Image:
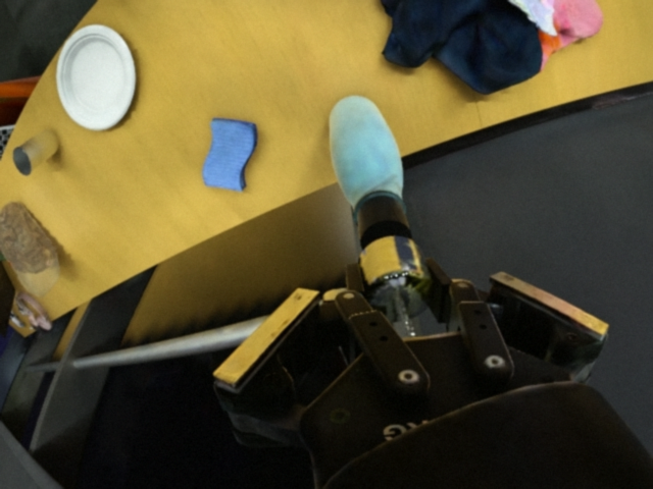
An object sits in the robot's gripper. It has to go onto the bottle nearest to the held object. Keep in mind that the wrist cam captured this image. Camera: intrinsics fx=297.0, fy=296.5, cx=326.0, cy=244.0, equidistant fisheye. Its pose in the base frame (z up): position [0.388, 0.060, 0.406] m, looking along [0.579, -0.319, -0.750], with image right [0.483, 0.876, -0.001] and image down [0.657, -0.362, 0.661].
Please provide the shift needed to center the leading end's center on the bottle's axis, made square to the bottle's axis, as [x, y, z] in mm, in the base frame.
[2.0, -0.1, 0.0]
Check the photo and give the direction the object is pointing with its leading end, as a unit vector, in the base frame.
[0.07, -0.01, -1.00]
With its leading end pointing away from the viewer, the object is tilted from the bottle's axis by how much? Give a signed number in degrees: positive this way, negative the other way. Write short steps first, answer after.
If it were straight, the object would be seen about 46° from end-on
It's seen about 42° from end-on
Its back end leans 46 - 42 = 4° toward the viewer, so its leading end points away from the viewer
Answer: 4
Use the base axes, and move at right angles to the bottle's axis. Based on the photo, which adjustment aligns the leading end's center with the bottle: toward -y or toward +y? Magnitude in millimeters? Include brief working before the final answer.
Move to the right ≈ 0.3 mm, along [0.20, 0.98, 0.00]
Move away from the viewer ≈ 2.0 mm, along [0.98, -0.20, 0.00]
y: 0.3 × 0.98 + 2.0 × -0.2 = -0.1 mm
Answer: -y, 0.1 mm
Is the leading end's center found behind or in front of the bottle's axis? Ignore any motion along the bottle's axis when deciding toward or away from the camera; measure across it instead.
in front
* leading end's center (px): (390, 262)
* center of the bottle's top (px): (386, 241)
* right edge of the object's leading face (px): (423, 255)
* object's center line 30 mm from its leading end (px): (398, 301)
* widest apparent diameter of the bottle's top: 52 px
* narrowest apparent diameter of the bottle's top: 39 px
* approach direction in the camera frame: [0.00, -0.66, 0.75]
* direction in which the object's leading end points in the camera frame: [0.02, -0.61, 0.79]
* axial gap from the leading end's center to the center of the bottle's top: 21.3 mm
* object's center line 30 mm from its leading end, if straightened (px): (399, 303)
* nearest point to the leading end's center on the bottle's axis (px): (391, 264)
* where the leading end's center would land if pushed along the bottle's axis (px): (385, 239)
